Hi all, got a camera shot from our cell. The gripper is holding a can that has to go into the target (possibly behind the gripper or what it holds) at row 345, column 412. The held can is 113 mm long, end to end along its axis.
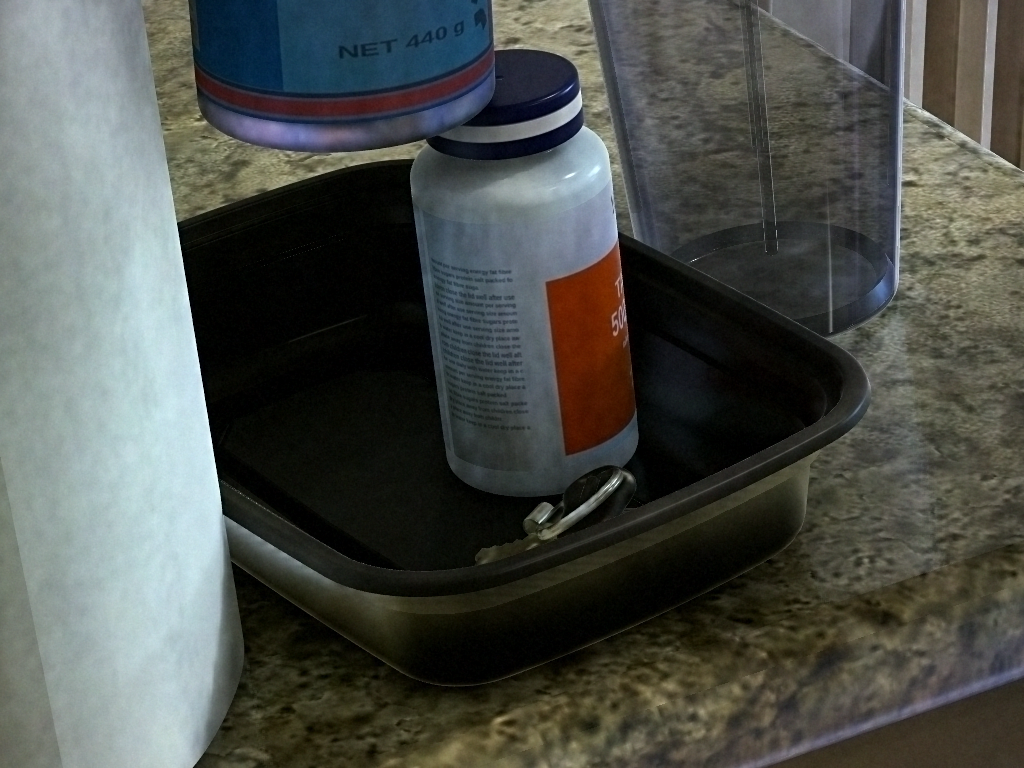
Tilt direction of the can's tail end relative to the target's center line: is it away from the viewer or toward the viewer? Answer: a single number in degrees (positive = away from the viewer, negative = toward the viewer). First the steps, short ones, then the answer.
If it were straight, the can would be seen about 68° from end-on
It's seen about 69° from end-on
Its tail end leans 69 - 68 = 1° away from the viewer, so its bottom points toward the viewer
=> 1

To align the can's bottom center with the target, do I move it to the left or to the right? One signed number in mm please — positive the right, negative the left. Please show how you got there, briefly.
Bottom at (347, 99), target at (412, 345)
Gap along the axis ≈ 70.4 mm
Pushed straight in, it lands at (383, 356)
Its miss has a component of 31.0 px to the left
Scale that way ≈ 3.97 px/mm
Offset = 31.0 / 3.97 = 7.8 mm
=> 7.8

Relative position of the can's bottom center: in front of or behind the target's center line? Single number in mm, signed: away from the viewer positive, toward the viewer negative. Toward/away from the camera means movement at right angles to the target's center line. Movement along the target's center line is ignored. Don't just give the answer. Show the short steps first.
Bottom at (347, 99), target at (412, 345)
Gap along the axis ≈ 70.4 mm
Pushed straight in, it lands at (383, 356)
Its miss has a component of 7.5 px toward the viewer
Scale that way ≈ 1.74 px/mm
Offset = 7.5 / 1.74 = 4.3 mm
=> -4.3
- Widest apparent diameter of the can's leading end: 296 px
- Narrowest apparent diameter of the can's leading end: 107 px
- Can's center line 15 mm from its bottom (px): (343, 41)
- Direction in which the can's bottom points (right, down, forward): [0.05, 0.90, 0.43]
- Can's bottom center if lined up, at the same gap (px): (378, 88)
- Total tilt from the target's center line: 4 deg
